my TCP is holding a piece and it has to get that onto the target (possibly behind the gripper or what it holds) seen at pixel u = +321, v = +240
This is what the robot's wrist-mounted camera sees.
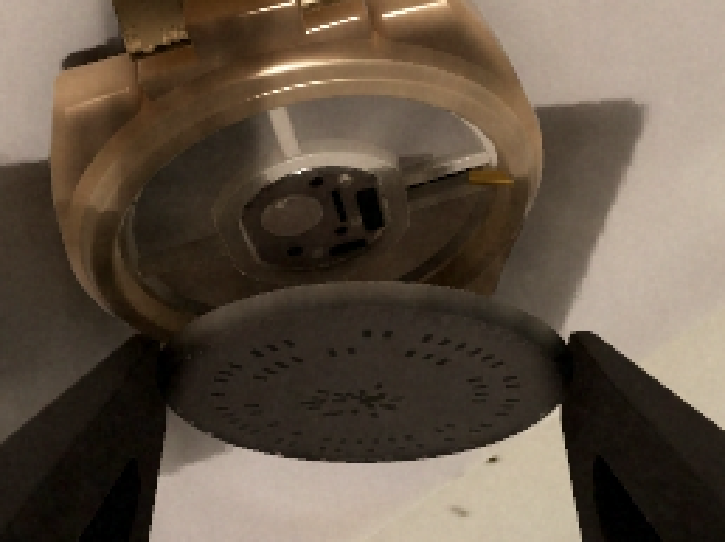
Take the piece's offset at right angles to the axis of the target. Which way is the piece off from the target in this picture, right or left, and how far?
Right, 1.1 mm
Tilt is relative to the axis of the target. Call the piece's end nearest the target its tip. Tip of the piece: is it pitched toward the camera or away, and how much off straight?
Toward, 2°
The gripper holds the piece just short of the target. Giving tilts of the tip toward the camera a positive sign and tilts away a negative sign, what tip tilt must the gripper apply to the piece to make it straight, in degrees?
-2°
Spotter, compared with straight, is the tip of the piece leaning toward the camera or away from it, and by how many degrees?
Toward the camera, 2°
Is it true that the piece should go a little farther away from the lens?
No
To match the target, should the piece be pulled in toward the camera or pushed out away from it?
Pulled in
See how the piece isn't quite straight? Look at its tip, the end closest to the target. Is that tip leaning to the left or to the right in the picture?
Right
